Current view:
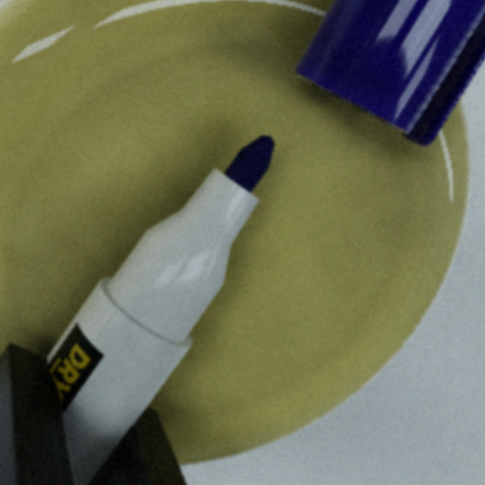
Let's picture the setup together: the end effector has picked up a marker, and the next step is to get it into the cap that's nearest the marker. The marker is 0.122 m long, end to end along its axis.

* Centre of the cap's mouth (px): (349, 103)
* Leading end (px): (270, 136)
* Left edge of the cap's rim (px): (301, 77)
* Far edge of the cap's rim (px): (347, 102)
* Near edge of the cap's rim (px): (352, 103)
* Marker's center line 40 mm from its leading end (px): (99, 377)
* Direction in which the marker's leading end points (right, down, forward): [0.57, -0.81, -0.12]
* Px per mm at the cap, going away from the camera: 0.4
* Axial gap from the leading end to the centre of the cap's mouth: 8.2 mm
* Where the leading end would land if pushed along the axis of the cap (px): (303, 78)
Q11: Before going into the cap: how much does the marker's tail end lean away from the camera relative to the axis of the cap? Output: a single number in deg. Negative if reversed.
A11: -10
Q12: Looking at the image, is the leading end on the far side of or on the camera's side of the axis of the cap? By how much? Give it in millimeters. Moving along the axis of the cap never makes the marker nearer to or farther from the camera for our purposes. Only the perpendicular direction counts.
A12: Unclear from this view: somewhere between 5.0 mm to the camera's side and 15.0 mm to the far side. A closer look or another angle would help.
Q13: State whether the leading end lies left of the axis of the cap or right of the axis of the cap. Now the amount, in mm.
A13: Left, 6.4 mm
